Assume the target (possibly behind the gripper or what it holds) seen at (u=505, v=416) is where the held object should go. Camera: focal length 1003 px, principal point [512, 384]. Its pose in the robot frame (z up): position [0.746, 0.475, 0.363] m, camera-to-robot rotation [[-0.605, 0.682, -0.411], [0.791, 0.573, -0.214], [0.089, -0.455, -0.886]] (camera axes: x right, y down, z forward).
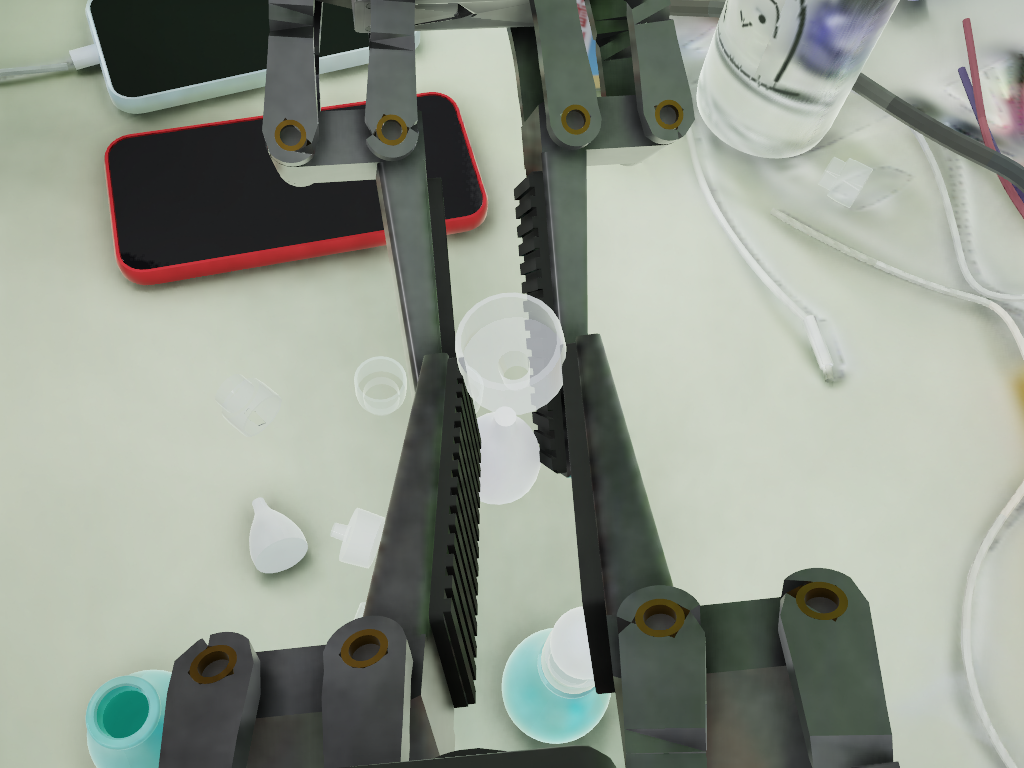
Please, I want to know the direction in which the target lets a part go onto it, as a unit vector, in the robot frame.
[0.00, 0.00, -1.00]

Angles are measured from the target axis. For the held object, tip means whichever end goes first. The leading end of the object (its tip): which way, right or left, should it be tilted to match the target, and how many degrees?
Left, 9.1°

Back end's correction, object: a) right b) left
a

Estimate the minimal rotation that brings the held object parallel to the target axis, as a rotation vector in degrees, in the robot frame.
[-6, -9, 0]

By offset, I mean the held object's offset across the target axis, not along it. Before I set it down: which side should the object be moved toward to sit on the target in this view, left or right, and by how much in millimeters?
Left, 0.7 millimeters

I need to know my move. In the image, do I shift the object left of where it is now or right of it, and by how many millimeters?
Left of it, 0.7 mm

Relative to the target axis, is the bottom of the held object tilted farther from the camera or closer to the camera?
Farther

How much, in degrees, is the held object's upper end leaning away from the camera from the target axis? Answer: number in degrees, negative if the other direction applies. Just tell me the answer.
-5.6

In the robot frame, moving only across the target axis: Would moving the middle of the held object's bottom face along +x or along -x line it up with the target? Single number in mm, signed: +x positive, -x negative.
0.3

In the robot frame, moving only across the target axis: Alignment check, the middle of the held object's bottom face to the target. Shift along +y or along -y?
-y

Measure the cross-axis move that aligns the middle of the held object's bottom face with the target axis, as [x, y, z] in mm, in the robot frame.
[0.3, -0.6, 0.0]

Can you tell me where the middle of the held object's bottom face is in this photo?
[516, 378]

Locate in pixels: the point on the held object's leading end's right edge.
[530, 380]

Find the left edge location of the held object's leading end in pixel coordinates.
[502, 376]

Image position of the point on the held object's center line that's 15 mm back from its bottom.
[509, 344]

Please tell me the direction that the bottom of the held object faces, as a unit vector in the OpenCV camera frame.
[0.08, 0.39, 0.91]

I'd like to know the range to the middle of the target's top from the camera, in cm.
20.7 cm

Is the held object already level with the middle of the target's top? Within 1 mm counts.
No

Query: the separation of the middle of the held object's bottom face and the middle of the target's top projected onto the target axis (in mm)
17.4 mm

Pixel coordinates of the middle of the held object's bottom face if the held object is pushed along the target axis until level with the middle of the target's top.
[508, 417]

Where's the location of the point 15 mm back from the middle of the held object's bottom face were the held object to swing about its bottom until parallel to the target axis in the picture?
[524, 339]
